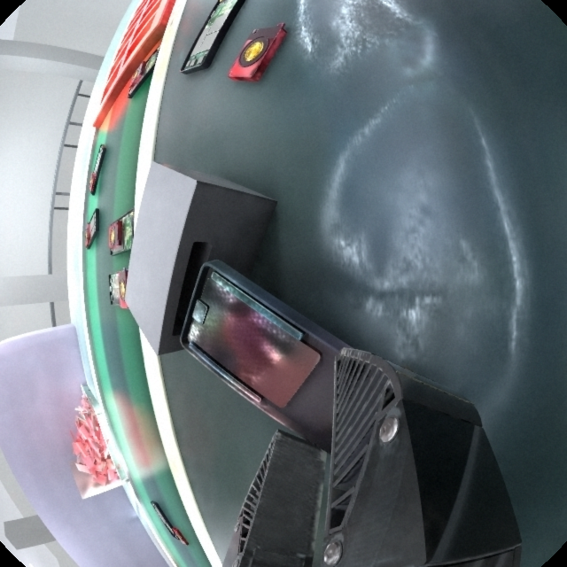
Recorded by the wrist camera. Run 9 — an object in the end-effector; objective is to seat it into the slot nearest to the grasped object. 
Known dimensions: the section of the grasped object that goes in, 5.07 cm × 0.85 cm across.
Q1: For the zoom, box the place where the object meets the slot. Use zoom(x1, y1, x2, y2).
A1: zoom(120, 130, 430, 440)
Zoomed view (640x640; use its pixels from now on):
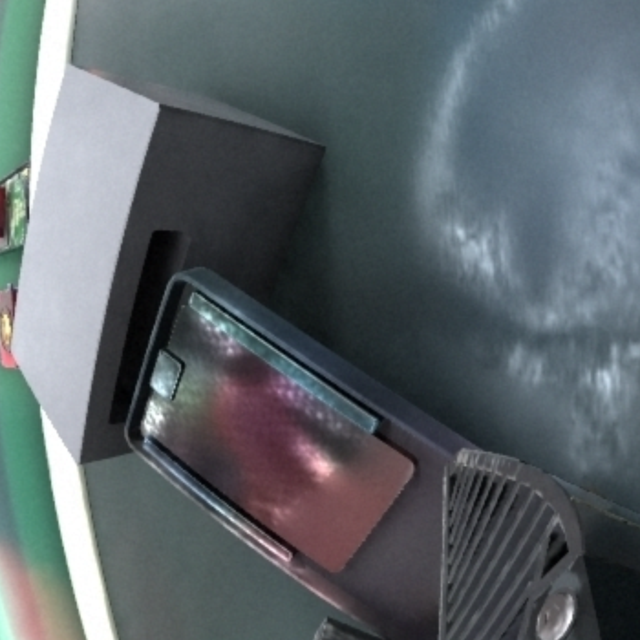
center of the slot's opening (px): (145, 334)
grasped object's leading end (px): (154, 356)
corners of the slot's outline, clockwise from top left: (152, 229), (193, 231), (142, 418), (107, 425)
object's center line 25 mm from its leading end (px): (236, 421)
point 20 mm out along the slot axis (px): (191, 383)
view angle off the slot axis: 45°
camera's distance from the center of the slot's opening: 13.1 cm
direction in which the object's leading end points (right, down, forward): [-0.81, -0.53, 0.24]
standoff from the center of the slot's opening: 6.8 mm
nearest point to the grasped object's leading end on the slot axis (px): (159, 350)
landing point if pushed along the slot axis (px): (140, 340)
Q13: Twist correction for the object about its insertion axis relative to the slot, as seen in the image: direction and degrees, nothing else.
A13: clockwise 2°
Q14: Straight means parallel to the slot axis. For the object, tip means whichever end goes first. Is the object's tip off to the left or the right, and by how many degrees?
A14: The left, 8°
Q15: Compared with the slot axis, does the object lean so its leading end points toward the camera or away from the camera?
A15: toward
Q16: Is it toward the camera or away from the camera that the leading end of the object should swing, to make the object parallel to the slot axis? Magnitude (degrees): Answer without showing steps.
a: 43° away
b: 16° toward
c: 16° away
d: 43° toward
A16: c
